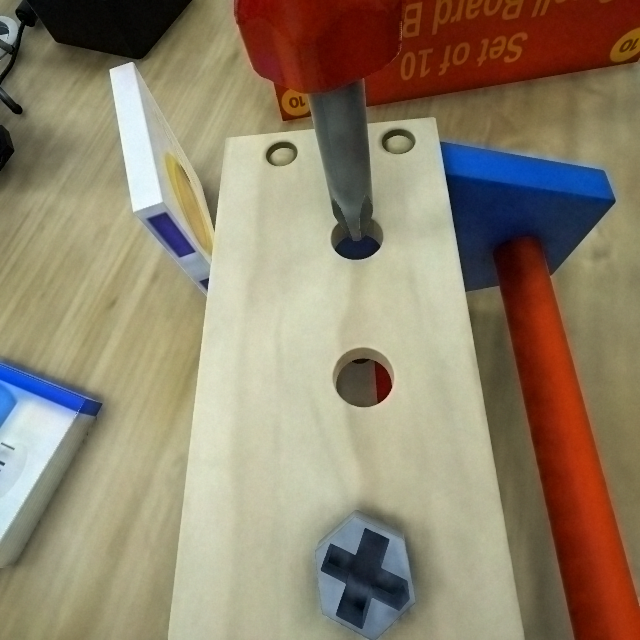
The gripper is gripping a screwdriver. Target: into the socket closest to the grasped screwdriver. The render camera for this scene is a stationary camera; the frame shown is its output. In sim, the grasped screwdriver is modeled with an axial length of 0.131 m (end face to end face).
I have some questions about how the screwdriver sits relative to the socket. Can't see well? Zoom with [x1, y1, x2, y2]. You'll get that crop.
[270, 130, 420, 280]
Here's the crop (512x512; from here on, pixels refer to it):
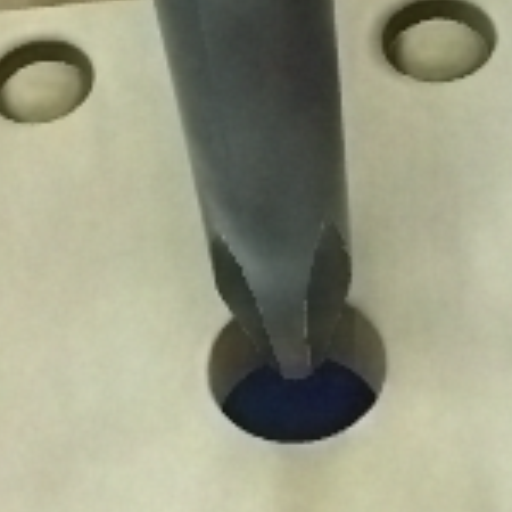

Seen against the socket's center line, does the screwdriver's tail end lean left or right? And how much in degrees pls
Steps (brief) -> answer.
Bottom at (297, 360)
30 mm back along its center line: (255, 75)
If it were straight, that would be at (282, 75)
The difference has a component of 27.1 px left
At about 16.32 px/mm, that's 27.1 / 16.32 = 1.7 mm
Its tail end leans asin(1.7 / 30) = 3° that way, so its bottom points right
So: left, 3°

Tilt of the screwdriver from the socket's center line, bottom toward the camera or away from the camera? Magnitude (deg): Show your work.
If it were straight, the screwdriver would be seen about 35° from end-on
It's seen about 35° from end-on
Its tail end leans 35 - 35 = 0°
So: 0°
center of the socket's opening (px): (296, 365)
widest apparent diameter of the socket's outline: 178 px
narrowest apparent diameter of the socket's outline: 148 px
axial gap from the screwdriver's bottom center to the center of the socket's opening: 1.1 mm
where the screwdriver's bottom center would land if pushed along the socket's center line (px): (297, 367)
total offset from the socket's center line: 0.3 mm
